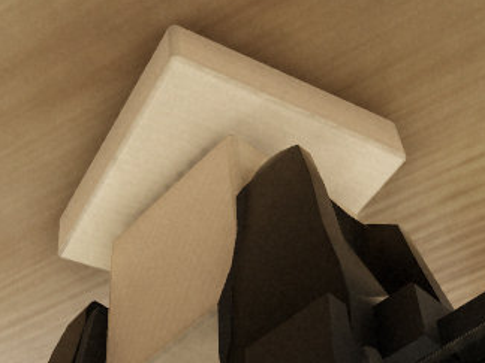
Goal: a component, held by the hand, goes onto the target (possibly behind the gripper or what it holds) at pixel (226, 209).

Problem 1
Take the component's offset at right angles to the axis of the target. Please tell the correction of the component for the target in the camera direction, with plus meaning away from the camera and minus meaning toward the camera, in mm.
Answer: -1.9 mm

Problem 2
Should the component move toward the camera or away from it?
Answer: toward

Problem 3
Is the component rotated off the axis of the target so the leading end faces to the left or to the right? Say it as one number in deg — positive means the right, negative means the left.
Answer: 0.4

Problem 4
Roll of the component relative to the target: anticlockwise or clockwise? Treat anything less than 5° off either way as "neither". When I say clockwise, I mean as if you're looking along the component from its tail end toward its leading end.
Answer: clockwise

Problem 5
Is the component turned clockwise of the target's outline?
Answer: Yes.

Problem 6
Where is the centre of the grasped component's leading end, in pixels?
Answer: (234, 229)

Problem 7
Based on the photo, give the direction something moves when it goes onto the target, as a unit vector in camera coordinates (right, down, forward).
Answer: [-0.09, -0.68, 0.73]

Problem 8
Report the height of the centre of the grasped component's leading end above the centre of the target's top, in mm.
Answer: 3.1 mm

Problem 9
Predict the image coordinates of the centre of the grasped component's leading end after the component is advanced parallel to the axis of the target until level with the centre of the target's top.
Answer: (233, 216)
